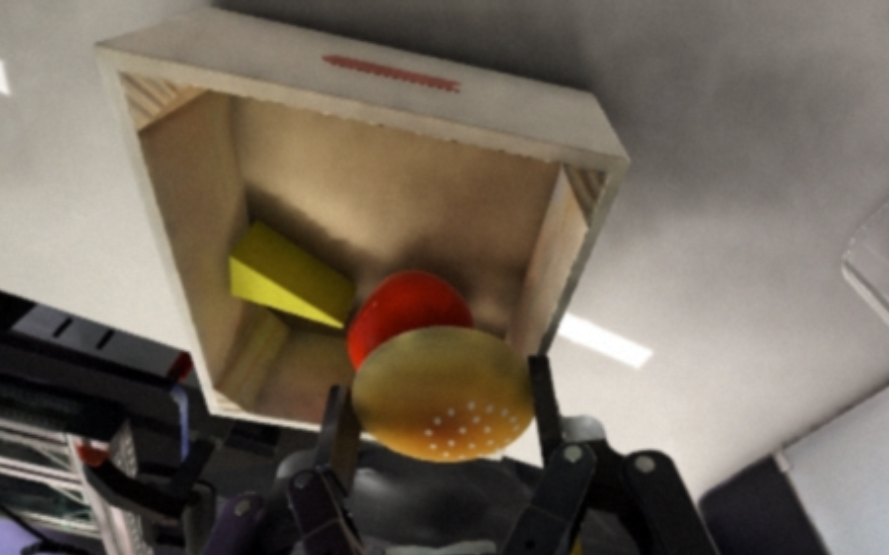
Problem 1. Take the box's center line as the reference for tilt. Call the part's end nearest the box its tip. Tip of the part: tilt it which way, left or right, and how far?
5° to the right
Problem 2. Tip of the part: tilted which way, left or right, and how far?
5° to the left
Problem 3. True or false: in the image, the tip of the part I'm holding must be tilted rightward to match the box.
True
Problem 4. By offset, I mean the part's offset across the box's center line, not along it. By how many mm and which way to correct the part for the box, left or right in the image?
33.6 mm left
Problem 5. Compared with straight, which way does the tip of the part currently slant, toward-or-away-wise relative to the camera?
Toward the camera
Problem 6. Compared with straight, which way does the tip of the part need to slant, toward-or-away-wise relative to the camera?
Away from the camera
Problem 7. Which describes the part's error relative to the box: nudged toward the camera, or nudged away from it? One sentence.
It's nudged away from the camera.
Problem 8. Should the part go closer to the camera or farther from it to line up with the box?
Closer
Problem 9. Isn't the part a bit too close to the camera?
No
